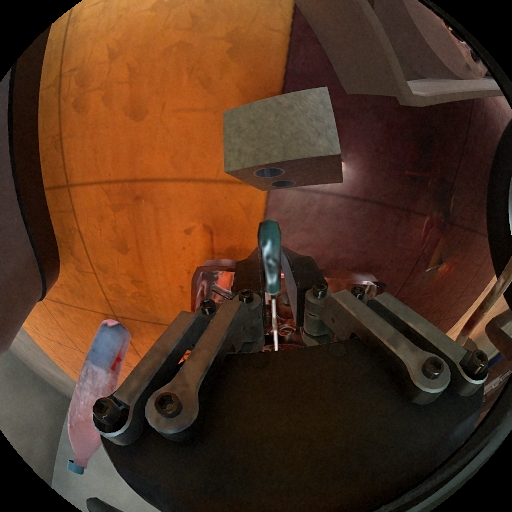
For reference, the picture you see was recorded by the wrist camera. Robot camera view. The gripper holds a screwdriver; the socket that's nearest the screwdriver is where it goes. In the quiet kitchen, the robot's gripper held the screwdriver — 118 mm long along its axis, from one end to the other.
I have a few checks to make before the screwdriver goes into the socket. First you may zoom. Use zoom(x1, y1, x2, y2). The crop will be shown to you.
zoom(160, 100, 370, 310)
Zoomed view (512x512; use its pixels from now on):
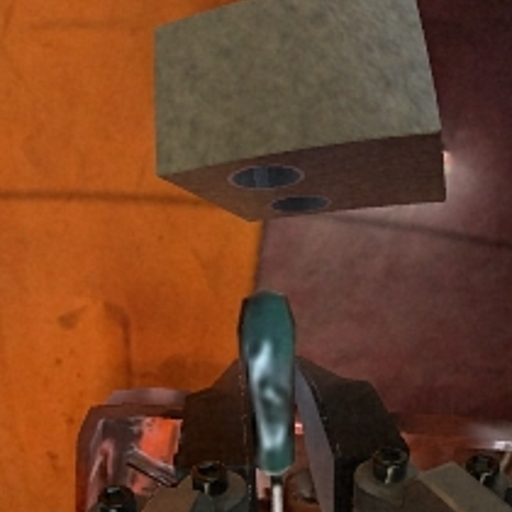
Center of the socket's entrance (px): x=266, y=177
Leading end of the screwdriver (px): x=264, y=287
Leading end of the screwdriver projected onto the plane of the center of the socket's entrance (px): x=258, y=182
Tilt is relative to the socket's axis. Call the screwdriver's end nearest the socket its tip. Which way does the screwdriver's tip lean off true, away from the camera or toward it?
Toward
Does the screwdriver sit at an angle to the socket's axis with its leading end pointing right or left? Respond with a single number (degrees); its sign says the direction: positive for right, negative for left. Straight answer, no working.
-0.8
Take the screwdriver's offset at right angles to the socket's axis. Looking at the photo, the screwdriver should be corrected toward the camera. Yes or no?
Yes
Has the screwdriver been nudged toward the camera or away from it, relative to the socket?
Away from it
